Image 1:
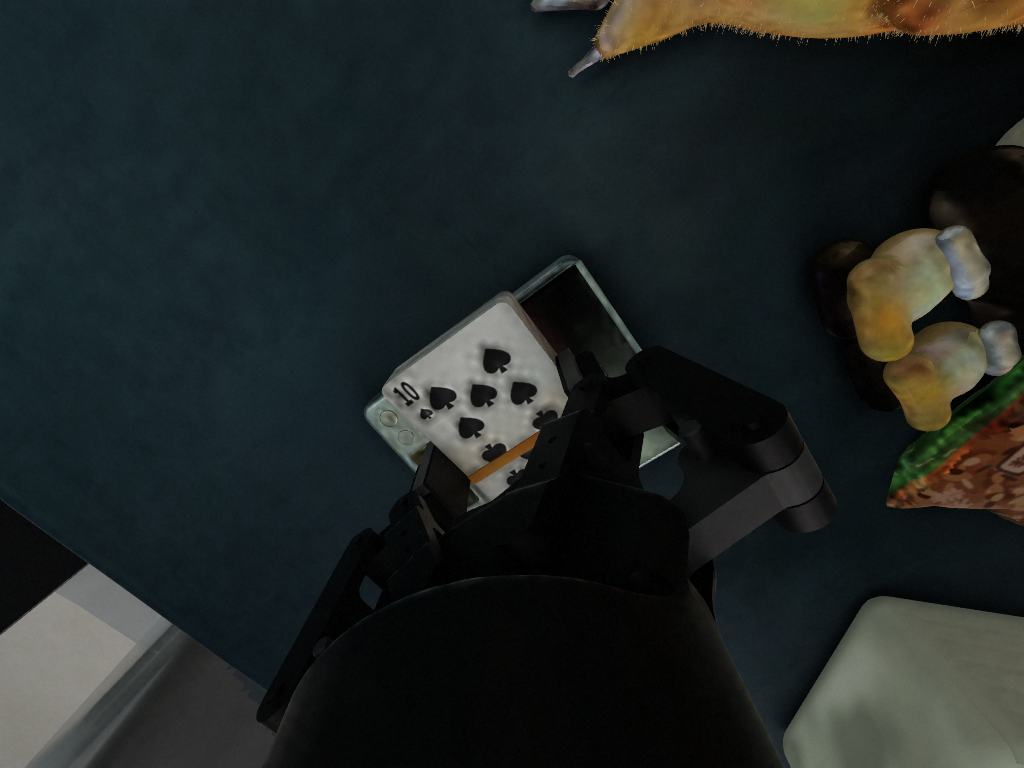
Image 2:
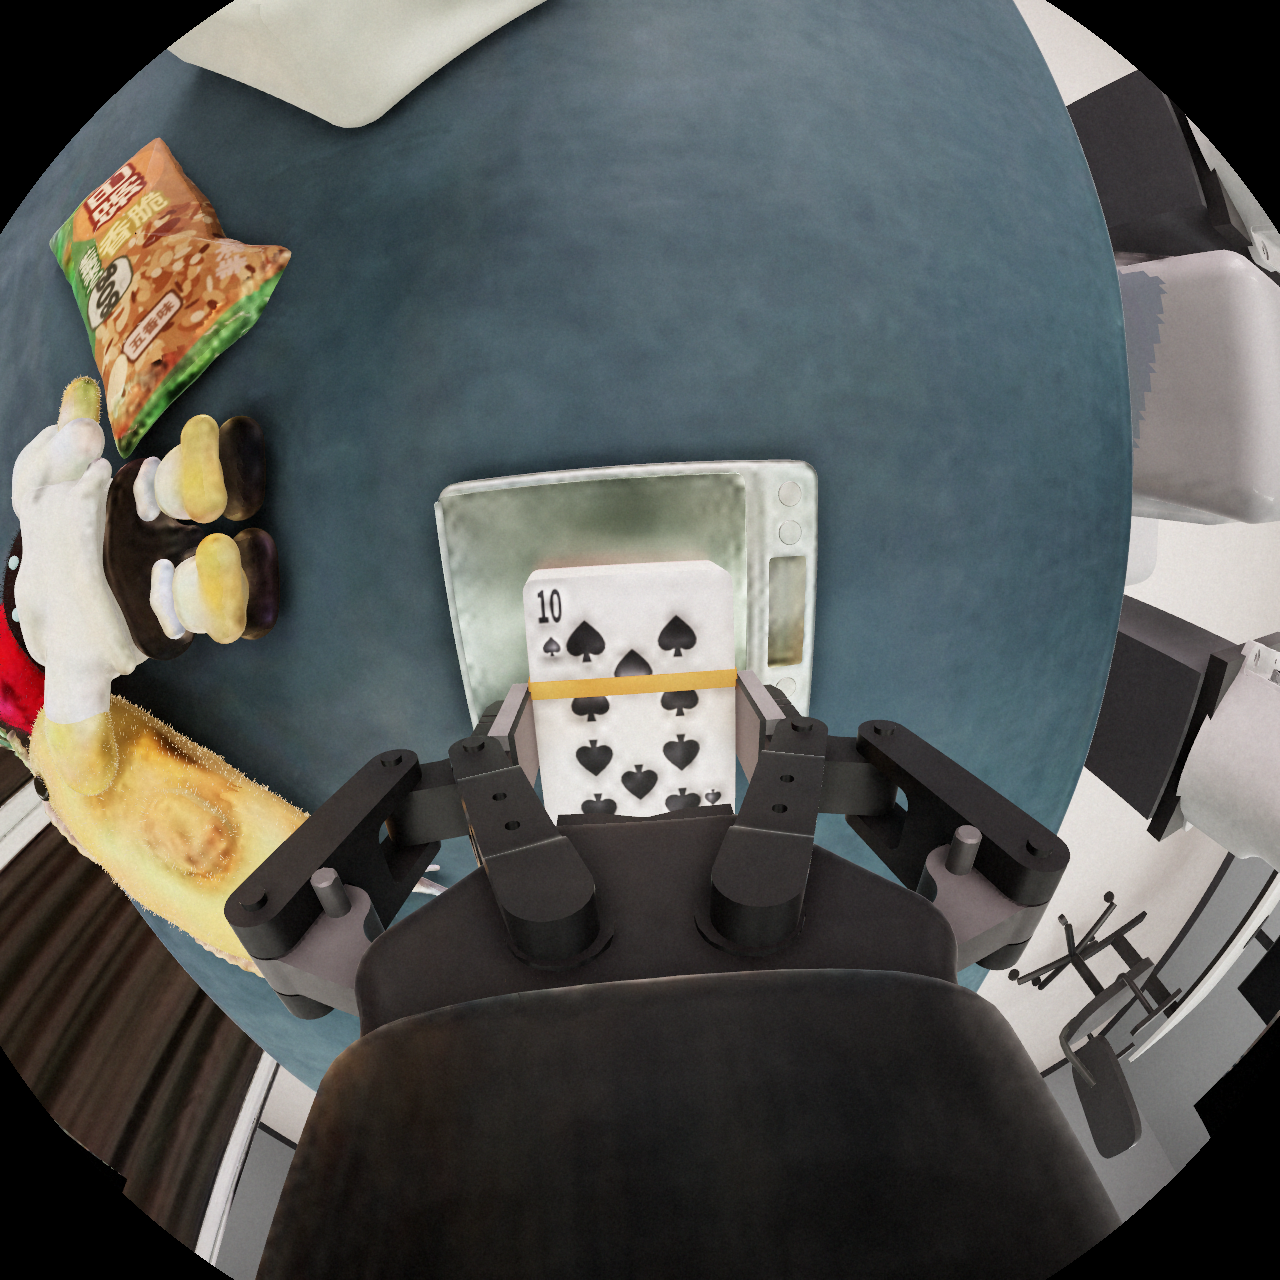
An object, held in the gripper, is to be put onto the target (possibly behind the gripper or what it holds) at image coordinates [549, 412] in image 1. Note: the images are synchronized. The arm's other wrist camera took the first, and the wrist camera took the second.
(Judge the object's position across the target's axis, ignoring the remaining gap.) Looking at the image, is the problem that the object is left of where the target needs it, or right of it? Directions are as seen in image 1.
It's left of it.
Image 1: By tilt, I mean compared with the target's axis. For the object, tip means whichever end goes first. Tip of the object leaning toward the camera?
Yes
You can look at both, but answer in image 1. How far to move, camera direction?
10.8 mm away from the camera.
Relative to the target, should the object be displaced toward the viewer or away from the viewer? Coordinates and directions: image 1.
Away from the viewer
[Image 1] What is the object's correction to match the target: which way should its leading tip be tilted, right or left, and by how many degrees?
Right, 7 degrees
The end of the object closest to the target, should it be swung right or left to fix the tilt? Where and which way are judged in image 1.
It should be swung right.
